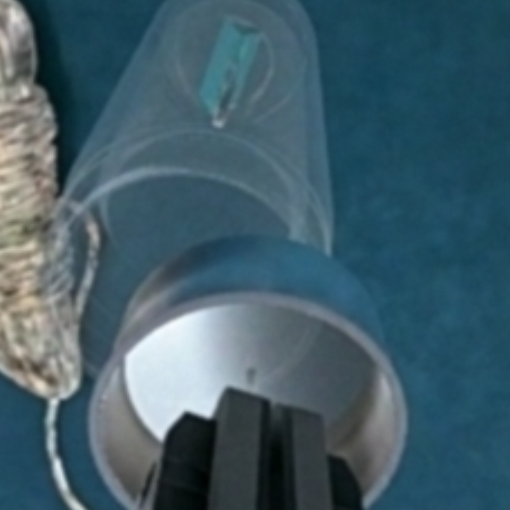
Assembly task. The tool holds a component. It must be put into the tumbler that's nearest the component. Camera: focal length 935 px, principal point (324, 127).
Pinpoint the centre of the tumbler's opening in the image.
(184, 292)
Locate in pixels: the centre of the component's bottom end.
(252, 351)
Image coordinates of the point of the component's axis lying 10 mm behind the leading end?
(250, 385)
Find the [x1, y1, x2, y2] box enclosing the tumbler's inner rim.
[55, 177, 310, 396]
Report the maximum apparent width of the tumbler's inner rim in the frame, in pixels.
256
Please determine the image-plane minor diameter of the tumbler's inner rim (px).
218
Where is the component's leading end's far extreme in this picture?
(236, 456)
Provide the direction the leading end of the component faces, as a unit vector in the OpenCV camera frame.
[-0.05, -0.36, 0.93]
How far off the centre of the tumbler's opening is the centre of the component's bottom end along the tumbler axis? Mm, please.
32 mm
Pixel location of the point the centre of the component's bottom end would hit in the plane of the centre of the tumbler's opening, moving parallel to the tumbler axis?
(257, 264)
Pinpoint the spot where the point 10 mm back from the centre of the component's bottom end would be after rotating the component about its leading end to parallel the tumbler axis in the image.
(250, 385)
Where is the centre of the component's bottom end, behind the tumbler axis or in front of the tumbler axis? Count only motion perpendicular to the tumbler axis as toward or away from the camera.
In front
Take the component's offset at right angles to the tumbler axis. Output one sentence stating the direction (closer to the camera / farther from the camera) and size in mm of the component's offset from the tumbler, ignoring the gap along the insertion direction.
The component is 9 mm closer to the camera.
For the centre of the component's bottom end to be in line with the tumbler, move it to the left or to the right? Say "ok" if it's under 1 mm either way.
Left
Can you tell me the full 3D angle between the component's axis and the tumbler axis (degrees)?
1
